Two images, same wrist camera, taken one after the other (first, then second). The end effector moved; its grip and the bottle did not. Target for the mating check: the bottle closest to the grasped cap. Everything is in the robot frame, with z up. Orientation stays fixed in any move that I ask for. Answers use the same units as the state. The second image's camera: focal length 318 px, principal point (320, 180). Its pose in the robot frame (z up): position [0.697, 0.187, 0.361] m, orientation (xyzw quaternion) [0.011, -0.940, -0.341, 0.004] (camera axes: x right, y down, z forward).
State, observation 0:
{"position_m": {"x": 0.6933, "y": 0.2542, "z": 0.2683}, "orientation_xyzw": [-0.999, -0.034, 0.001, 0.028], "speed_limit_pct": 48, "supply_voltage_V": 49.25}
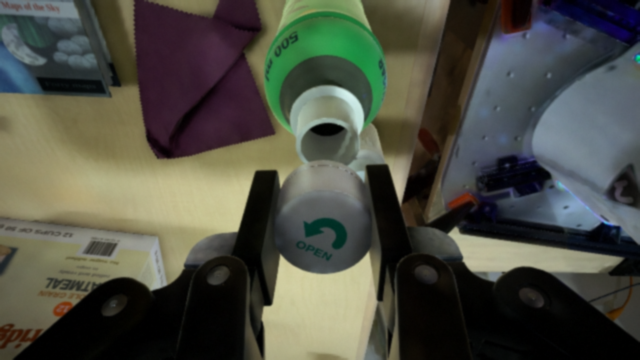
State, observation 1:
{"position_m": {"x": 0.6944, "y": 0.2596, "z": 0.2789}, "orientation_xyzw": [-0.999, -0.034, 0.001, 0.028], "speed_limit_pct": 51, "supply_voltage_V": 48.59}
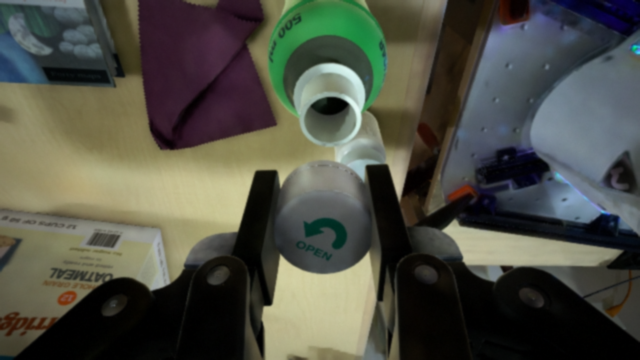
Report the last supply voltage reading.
48.59 V

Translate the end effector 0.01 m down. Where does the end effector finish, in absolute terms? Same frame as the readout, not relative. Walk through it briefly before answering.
Now at {"x": 0.6944, "y": 0.2596, "z": 0.2789}
Move by {"x": 0.0000, "y": 0.0000, "z": -0.0100}
x: 0.6944 + 0.0000 = 0.6944
y: 0.2596 + 0.0000 = 0.2596
z: 0.2789 - 0.0100 = 0.2689
Answer: {"x": 0.6944, "y": 0.2596, "z": 0.2689}
